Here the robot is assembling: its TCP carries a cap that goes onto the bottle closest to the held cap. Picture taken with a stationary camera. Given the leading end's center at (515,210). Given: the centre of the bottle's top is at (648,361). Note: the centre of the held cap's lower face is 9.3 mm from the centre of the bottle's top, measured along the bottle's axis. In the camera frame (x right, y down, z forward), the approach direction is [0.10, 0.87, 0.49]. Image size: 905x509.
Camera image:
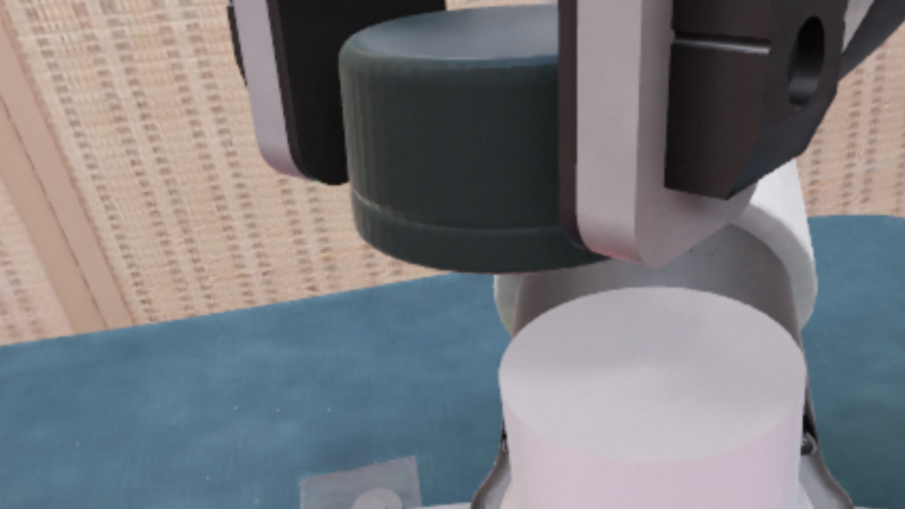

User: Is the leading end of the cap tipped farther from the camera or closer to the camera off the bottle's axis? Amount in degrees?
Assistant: 4 degrees closer

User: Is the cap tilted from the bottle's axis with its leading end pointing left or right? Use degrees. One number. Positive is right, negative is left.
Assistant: -3

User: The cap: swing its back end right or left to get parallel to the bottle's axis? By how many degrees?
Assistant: 3 degrees left

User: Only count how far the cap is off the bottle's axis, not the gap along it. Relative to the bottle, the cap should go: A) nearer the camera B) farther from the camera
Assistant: A

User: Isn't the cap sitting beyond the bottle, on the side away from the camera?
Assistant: Yes

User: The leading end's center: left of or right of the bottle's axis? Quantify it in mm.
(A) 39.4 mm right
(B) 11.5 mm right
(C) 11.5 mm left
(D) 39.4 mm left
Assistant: C

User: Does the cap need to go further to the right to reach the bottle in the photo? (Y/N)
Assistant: Y
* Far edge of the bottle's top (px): (635,286)
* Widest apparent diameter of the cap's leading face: 325 px
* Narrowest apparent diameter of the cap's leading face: 115 px
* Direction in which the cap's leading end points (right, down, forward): [0.05, 0.90, 0.43]
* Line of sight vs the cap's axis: 70 degrees
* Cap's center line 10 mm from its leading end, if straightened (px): (505,113)
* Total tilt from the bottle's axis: 5 degrees
